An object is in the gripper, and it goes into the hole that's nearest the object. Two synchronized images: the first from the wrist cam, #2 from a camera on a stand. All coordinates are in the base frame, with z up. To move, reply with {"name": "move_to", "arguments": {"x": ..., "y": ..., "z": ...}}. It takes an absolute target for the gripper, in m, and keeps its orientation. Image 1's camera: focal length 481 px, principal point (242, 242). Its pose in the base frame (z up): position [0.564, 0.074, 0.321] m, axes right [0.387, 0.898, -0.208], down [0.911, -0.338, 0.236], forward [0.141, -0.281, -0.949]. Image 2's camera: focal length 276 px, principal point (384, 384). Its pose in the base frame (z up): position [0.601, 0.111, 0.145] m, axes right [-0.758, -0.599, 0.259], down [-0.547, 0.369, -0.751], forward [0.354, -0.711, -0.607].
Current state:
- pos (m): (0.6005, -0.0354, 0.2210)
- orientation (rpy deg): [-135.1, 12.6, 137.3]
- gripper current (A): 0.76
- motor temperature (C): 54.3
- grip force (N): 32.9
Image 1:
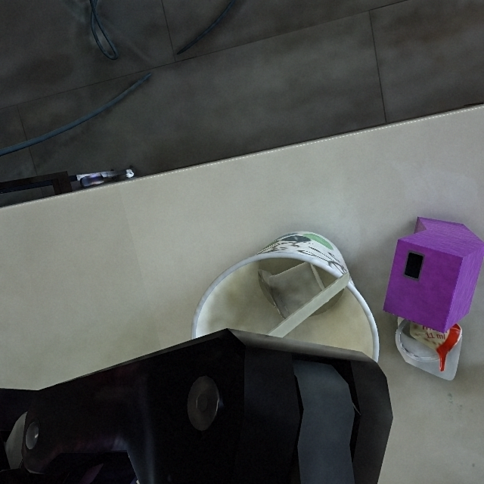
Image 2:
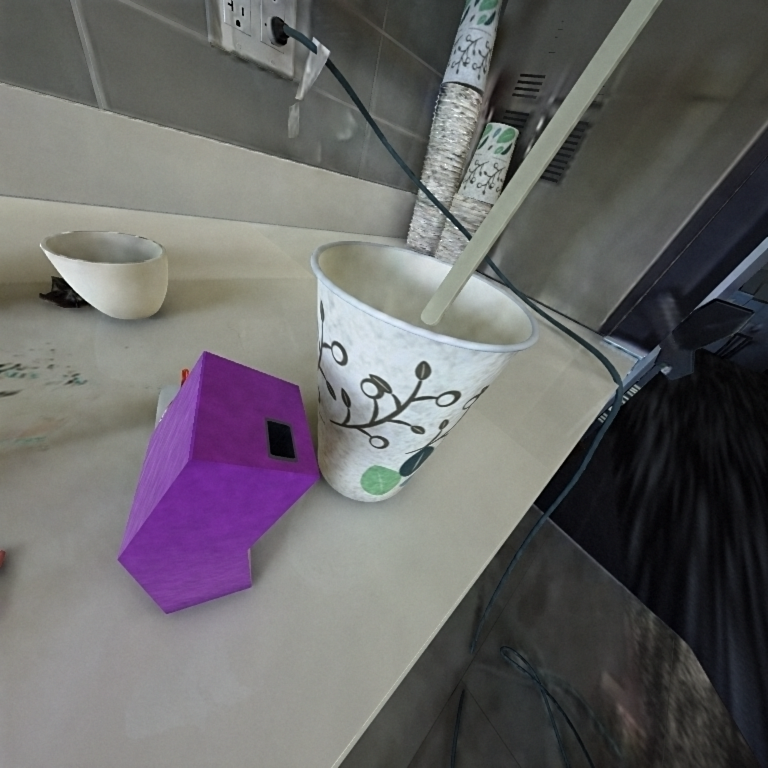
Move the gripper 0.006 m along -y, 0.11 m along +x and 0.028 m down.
{"name": "move_to", "arguments": {"x": 0.7105, "y": -0.0414, "z": 0.1930}}
